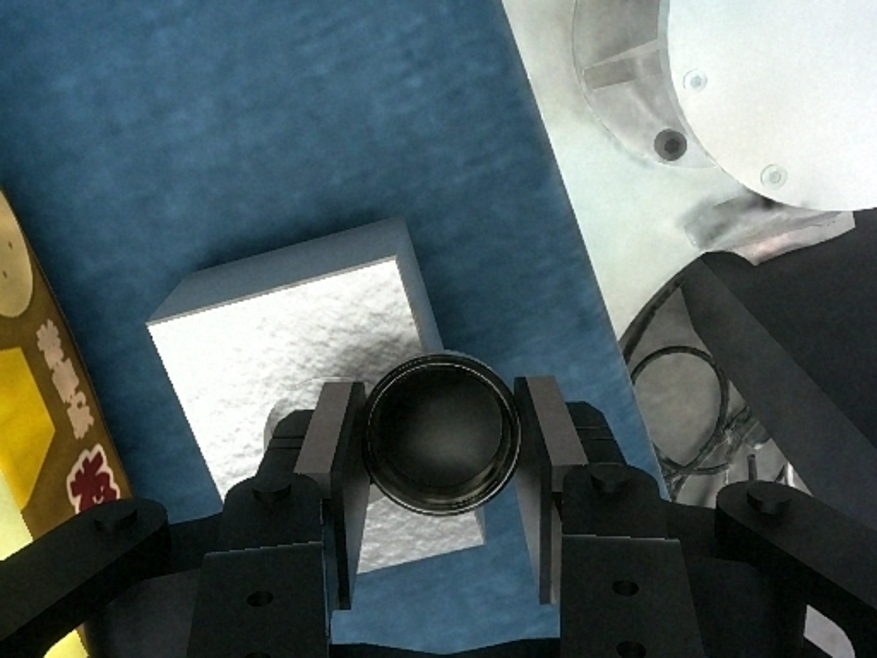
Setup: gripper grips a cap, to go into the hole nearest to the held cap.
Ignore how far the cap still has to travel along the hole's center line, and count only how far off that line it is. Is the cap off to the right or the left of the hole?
It's off to the right.
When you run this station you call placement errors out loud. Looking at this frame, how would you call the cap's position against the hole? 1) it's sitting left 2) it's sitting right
2
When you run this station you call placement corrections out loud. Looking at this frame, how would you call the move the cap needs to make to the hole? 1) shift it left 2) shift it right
1
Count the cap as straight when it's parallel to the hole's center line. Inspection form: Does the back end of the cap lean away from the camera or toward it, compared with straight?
The back end leans 16.0° toward the camera.
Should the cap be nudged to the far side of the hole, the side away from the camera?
Yes
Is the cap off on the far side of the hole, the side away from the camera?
No
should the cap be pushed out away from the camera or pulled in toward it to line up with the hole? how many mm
pushed out away from the camera, 10.0 mm
